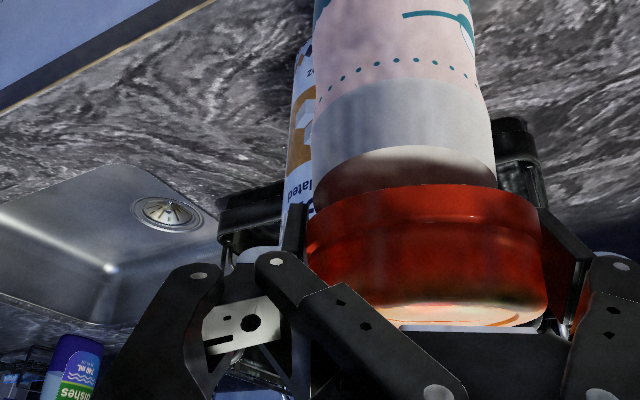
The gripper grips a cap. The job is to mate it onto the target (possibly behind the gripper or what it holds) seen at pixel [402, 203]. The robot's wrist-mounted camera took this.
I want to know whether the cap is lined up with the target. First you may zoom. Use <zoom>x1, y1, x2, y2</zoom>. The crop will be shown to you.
<zoom>230, 70, 560, 400</zoom>
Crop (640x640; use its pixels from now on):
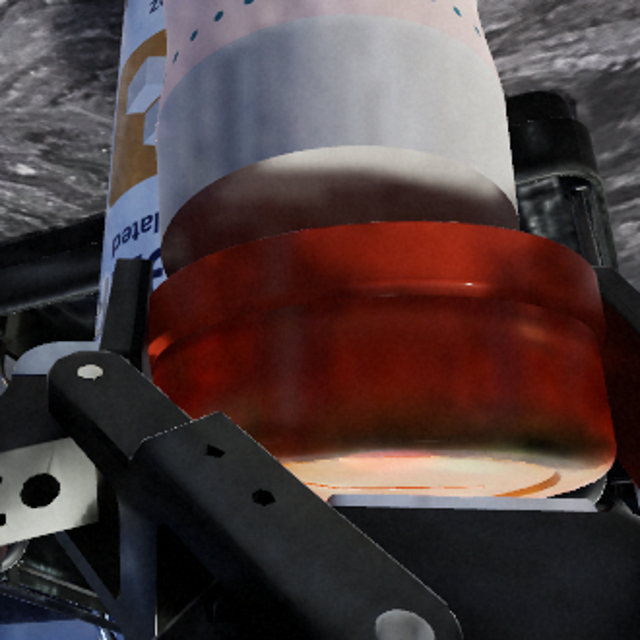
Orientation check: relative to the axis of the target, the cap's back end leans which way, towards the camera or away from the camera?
Away
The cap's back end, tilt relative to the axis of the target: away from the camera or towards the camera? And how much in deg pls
9° away
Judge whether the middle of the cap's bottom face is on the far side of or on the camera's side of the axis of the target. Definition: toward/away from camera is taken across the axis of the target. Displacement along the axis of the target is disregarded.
Far side
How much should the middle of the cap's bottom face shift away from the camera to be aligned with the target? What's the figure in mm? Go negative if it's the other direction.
-4.4
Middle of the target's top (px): [335, 259]
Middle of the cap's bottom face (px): [361, 310]
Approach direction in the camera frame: [0.03, -0.84, 0.54]
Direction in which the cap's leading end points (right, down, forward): [0.00, -0.91, 0.41]
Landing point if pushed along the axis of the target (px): [357, 270]
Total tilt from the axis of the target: 9°
